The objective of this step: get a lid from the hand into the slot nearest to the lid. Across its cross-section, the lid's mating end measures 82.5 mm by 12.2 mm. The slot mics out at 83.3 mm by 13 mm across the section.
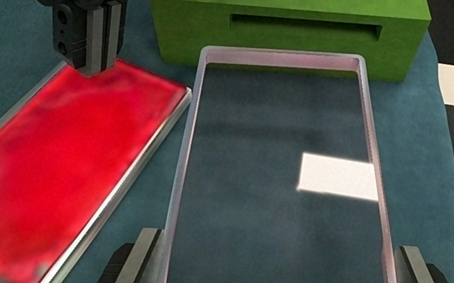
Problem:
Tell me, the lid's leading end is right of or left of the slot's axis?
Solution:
Left

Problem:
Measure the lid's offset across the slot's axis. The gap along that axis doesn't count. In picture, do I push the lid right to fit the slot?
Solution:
Yes

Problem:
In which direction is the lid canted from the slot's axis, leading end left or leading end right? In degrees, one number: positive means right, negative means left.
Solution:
-1

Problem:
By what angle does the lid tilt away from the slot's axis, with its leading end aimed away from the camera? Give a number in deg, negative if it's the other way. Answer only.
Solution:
0

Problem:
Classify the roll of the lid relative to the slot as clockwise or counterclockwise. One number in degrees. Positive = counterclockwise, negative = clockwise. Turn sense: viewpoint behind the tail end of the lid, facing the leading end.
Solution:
0
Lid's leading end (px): (283, 56)
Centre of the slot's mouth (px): (305, 27)
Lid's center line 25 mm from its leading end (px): (281, 95)
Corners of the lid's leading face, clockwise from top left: (203, 43), (362, 52), (358, 68), (205, 59)
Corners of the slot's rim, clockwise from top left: (229, 13), (383, 25), (377, 41), (229, 30)
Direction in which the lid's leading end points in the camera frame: [0.02, -0.74, 0.67]
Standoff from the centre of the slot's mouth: 22.1 mm
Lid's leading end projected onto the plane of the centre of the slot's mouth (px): (284, 26)
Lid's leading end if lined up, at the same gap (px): (305, 58)
